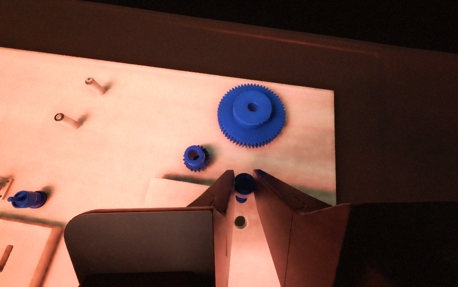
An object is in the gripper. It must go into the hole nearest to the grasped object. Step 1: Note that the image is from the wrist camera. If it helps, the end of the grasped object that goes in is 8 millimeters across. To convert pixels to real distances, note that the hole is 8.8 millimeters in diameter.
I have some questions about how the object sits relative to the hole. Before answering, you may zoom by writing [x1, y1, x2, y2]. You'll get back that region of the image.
[190, 140, 290, 240]
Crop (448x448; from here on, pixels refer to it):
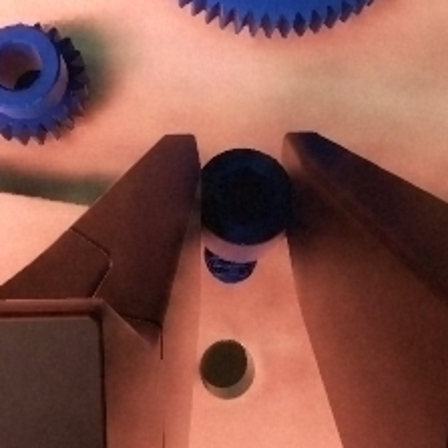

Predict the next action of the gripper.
Swing the object's rear end 14° down in the image, pivoting on its leading end. Shift the object 17.3 mm down in the image. Then guide it straight in.

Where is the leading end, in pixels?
(230, 256)

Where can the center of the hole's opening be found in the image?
(227, 369)

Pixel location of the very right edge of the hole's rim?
(254, 368)

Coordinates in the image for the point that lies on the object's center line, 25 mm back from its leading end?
(243, 202)

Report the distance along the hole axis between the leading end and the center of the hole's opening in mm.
Can't tell exactly when looking along the axis: about 4 to 20 mm. A look from the side would settle it.

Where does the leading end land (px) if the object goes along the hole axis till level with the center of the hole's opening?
(223, 259)

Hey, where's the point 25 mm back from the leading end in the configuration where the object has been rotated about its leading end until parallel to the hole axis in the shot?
(243, 250)
